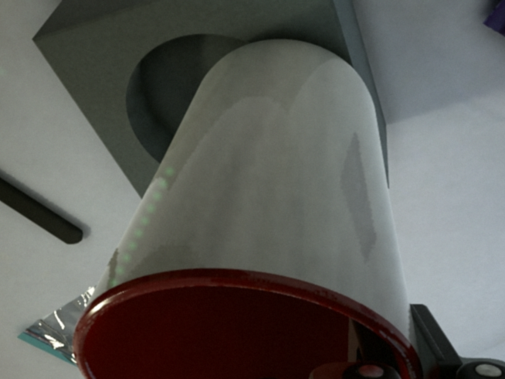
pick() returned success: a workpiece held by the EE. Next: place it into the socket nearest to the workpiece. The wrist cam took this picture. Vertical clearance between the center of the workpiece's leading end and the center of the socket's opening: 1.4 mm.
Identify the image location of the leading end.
(284, 117)

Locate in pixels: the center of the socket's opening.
(217, 119)

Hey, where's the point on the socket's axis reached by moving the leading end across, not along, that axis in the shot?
(216, 121)

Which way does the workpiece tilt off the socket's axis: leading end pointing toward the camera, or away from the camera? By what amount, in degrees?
toward, 1°

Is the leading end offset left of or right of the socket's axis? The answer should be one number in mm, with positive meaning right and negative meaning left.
+25

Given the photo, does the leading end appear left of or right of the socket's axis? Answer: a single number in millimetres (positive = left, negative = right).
-25

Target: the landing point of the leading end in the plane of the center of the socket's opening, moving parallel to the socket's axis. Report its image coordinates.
(285, 115)

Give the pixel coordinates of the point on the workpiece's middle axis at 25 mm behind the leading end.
(278, 162)

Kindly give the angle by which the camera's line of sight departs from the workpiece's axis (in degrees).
37°

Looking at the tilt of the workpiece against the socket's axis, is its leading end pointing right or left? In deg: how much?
0°

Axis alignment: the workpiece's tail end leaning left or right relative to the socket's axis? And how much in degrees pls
0°

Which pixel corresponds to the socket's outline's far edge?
(206, 185)

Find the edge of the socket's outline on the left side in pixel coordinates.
(125, 98)

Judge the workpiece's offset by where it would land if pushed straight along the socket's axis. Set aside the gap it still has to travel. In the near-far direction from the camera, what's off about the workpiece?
It's too near the camera.

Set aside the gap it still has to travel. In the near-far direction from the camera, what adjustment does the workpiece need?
Move it farther from the camera.

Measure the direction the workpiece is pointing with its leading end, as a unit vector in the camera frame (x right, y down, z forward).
[0.10, -0.73, 0.68]

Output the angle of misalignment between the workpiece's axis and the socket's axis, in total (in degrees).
1°
